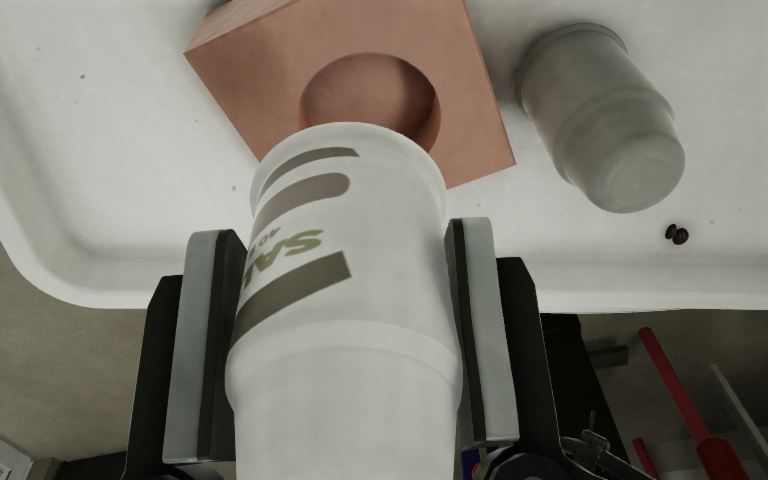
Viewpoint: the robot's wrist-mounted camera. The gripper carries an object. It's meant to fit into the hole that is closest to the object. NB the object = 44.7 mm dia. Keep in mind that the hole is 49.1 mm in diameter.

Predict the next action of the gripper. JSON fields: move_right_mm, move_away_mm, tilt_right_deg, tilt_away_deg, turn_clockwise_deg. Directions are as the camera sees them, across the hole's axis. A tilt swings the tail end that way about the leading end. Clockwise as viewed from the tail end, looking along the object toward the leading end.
{"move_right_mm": 5.9, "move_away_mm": 16.3, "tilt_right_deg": 0, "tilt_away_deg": -2, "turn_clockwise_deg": 0}
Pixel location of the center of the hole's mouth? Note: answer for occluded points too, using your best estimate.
(369, 122)
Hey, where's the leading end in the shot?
(349, 202)
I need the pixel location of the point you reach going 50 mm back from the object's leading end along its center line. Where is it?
(347, 395)
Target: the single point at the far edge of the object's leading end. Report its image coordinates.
(351, 267)
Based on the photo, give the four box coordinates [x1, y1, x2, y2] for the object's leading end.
[253, 118, 443, 267]
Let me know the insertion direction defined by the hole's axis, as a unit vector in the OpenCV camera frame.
[-0.04, -0.67, 0.74]
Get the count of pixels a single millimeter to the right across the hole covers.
2.9
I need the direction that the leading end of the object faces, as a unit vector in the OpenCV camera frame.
[-0.04, -0.69, 0.72]
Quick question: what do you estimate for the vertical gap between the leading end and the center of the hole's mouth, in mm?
65.7 mm
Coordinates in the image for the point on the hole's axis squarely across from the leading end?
(374, 253)
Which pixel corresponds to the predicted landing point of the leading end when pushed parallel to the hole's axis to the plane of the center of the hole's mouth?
(351, 77)
